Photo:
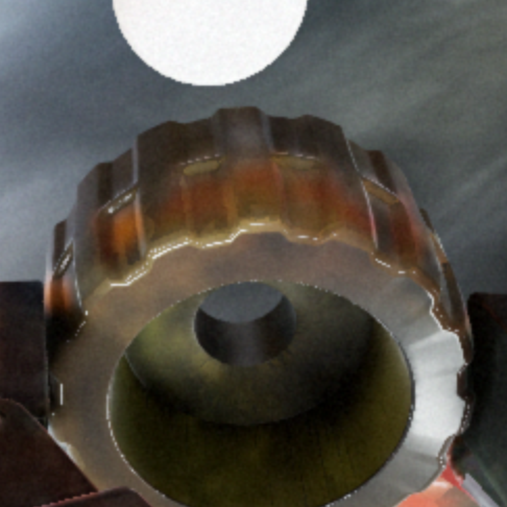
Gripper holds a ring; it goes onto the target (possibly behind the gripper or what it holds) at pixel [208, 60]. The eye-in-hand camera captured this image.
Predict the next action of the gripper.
Swing the ring's rear end 4.5 degrees left and 27.0 degrees to the far side, pivoting on its leading end. Move the ring 5.0 mm left. Then guide it straight on.
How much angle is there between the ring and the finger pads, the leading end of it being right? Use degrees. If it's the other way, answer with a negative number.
+3.4
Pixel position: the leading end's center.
[237, 279]
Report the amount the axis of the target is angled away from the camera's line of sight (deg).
49.0 degrees
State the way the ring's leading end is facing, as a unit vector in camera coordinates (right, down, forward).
[0.05, -0.46, 0.89]
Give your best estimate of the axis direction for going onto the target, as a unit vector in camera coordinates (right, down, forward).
[0.08, -0.81, 0.57]
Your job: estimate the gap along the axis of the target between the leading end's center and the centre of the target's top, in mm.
46.6 mm
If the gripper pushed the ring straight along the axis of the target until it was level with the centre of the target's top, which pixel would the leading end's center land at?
[236, 58]
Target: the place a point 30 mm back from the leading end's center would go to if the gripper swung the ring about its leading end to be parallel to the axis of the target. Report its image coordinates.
[239, 460]
